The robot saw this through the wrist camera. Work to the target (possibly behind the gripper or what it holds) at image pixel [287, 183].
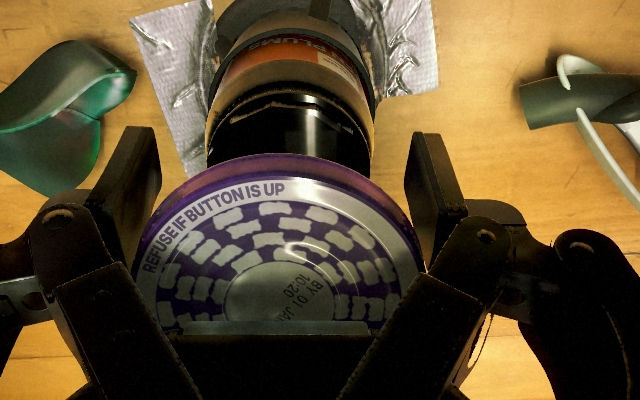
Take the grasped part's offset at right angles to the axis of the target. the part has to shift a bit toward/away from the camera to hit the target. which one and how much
away, 11.8 mm

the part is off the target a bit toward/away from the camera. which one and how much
toward, 11.8 mm

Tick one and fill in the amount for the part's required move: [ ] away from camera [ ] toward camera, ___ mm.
Away from camera, 11.8 mm

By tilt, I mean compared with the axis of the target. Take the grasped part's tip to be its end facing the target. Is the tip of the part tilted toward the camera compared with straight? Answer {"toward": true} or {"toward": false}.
{"toward": false}

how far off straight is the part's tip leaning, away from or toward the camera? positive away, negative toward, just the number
+3.9°
